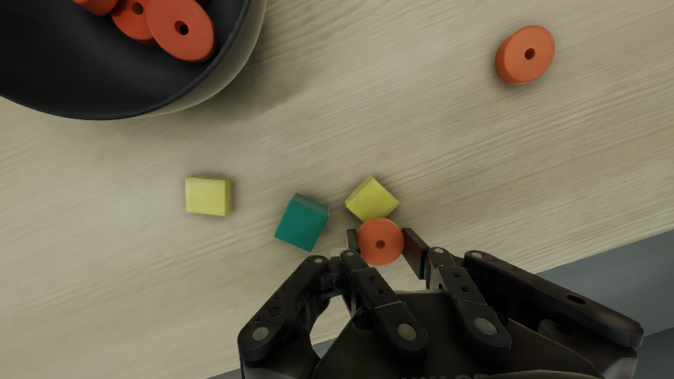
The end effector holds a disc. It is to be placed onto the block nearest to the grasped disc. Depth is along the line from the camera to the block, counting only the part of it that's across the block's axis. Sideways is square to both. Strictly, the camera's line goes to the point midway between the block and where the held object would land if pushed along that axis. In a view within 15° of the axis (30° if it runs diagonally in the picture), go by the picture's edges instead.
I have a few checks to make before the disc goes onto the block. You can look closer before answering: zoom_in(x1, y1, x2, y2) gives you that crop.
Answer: zoom_in(270, 160, 450, 340)
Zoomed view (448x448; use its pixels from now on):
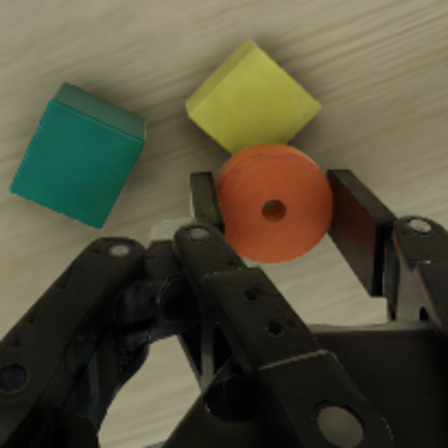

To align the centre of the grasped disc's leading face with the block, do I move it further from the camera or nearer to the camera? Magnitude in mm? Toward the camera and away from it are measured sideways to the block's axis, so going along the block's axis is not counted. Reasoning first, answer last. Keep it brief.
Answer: Leading end at (267, 195), block at (255, 112)
Gap along the axis ≈ 3.6 mm
Pushed straight on, it lands at (265, 191)
Its miss has a component of 74.3 px further from the camera
Scale that way ≈ 2.87 px/mm
Offset = 74.3 / 2.87 = 25.9 mm
=> nearer, 25.9 mm
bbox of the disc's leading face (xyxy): [210, 141, 324, 247]
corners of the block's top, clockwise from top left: (256, 44), (324, 108), (255, 176), (186, 116)
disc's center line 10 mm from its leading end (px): (274, 209)
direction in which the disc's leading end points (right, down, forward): [-0.02, -0.19, 0.98]
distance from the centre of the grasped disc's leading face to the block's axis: 27.6 mm
